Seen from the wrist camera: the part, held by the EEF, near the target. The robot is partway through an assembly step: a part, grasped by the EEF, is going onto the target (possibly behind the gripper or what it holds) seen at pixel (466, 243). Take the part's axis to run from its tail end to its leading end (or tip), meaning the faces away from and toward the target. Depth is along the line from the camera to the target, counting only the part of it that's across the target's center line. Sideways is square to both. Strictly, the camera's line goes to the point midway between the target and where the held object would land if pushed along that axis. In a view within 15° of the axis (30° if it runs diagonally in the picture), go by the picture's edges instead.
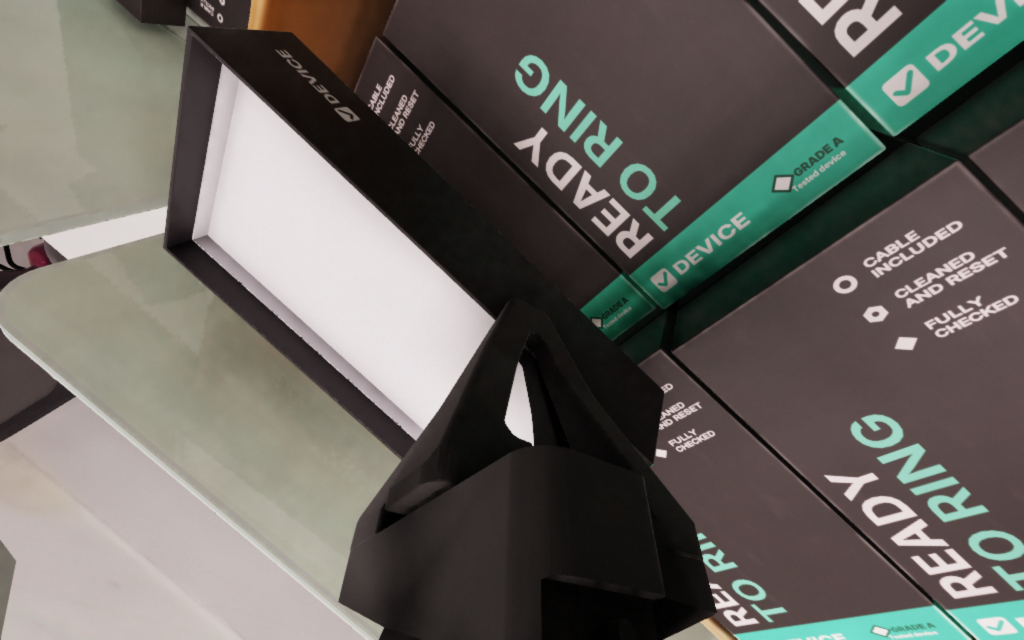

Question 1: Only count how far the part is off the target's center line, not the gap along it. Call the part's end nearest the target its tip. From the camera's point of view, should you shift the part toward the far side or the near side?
The far side
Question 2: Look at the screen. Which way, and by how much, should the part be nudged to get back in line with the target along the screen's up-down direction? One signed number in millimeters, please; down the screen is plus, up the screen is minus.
-10 mm
